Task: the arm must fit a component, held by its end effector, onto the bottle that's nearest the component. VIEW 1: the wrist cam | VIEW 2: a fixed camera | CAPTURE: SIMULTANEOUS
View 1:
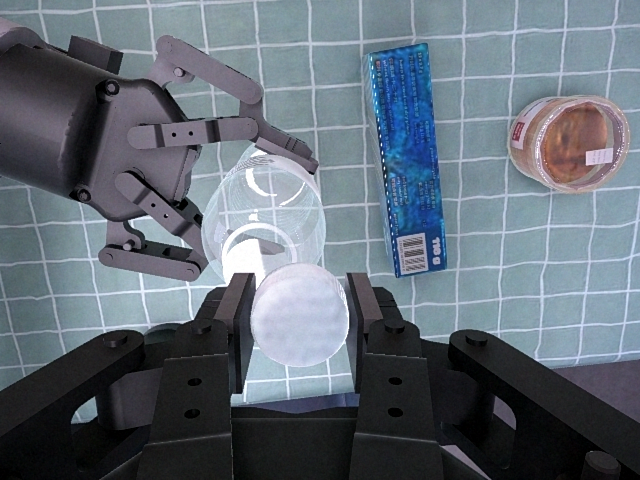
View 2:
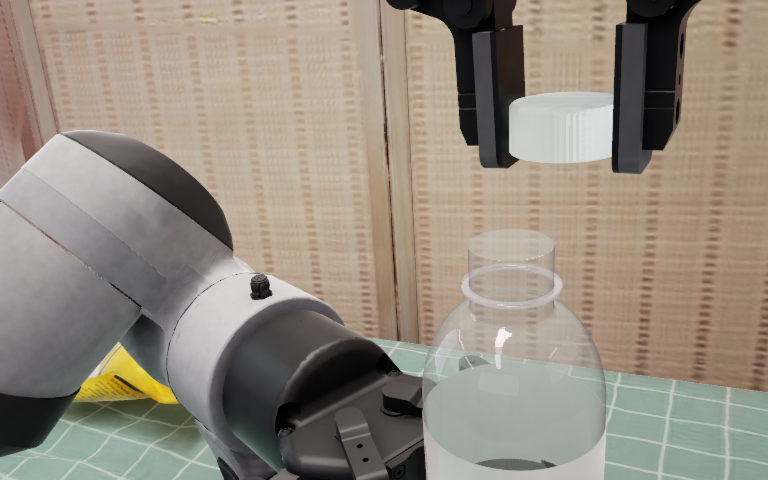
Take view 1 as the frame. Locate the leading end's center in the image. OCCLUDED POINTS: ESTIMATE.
[300, 305]
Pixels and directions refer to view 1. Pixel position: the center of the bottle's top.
[257, 271]
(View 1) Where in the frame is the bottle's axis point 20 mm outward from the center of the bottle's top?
[252, 292]
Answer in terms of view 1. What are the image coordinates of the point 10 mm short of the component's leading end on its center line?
[300, 319]
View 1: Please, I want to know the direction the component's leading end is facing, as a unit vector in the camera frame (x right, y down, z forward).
[-0.04, -0.29, 0.96]
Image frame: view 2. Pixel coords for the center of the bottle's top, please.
[510, 243]
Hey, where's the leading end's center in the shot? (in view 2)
[564, 150]
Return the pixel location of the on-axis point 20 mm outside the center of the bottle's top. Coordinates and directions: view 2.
[509, 180]
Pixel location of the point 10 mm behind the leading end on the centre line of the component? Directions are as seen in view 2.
[565, 113]
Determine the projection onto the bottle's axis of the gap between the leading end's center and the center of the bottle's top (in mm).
30.0 mm
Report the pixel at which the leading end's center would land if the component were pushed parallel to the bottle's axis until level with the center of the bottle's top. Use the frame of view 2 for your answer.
[563, 250]
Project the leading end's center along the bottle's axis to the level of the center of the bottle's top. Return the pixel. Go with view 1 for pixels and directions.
[299, 272]
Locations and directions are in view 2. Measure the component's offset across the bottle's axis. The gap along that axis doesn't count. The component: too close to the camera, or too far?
Too close
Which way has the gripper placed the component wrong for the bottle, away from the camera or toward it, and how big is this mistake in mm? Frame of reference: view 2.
Toward the camera, 5.3 mm.
